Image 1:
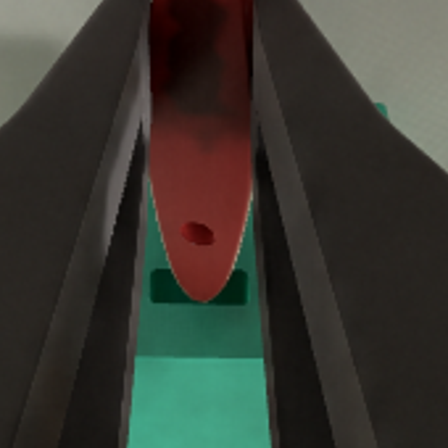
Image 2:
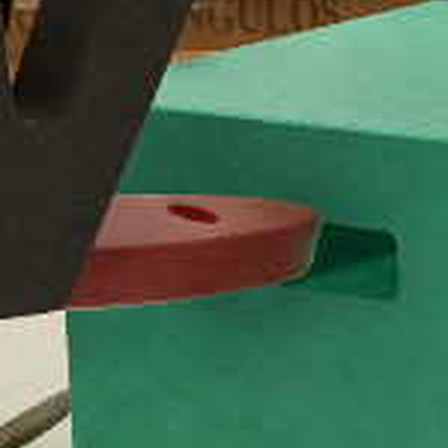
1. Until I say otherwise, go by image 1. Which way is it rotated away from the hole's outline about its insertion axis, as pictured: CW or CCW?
CW

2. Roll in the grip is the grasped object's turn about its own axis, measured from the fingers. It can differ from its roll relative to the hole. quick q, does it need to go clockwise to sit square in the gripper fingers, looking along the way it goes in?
no

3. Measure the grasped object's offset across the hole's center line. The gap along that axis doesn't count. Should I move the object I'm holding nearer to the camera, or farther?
I should move it farther.

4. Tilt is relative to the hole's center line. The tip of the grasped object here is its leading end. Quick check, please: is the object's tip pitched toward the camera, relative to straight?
No
